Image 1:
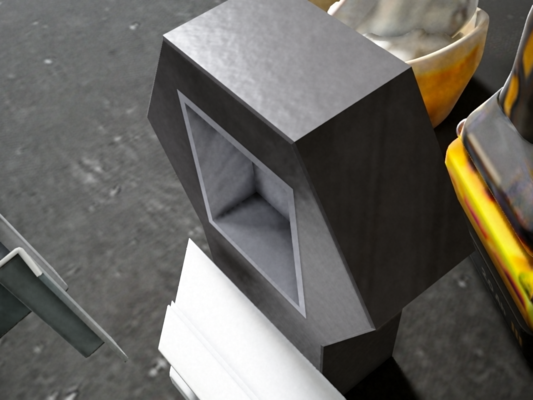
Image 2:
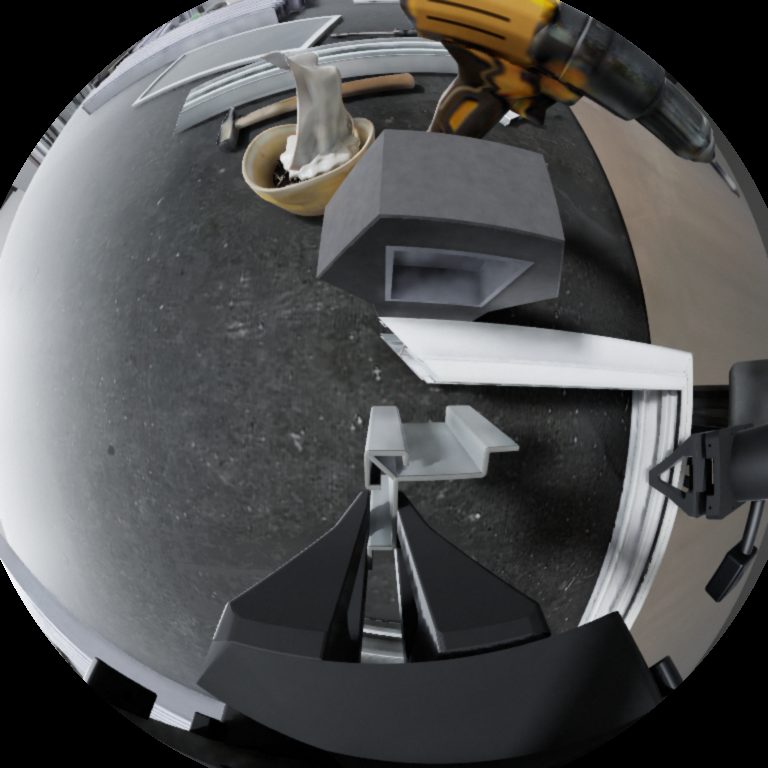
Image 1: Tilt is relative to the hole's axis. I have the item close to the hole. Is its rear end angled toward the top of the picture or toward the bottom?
Bottom
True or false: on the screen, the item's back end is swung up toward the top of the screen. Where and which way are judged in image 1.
False
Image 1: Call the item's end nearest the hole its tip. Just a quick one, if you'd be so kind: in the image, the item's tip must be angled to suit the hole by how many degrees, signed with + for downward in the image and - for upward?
+8°
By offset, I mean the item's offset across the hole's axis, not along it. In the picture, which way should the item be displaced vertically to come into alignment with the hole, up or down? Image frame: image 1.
Down
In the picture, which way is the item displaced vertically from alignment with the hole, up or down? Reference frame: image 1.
Up
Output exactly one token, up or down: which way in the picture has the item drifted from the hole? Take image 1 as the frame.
up
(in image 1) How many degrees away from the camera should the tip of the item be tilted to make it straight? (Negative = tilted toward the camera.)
6°
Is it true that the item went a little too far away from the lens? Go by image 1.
No
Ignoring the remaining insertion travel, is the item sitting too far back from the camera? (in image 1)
No.
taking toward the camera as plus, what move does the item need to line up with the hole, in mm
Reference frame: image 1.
-7.5 mm
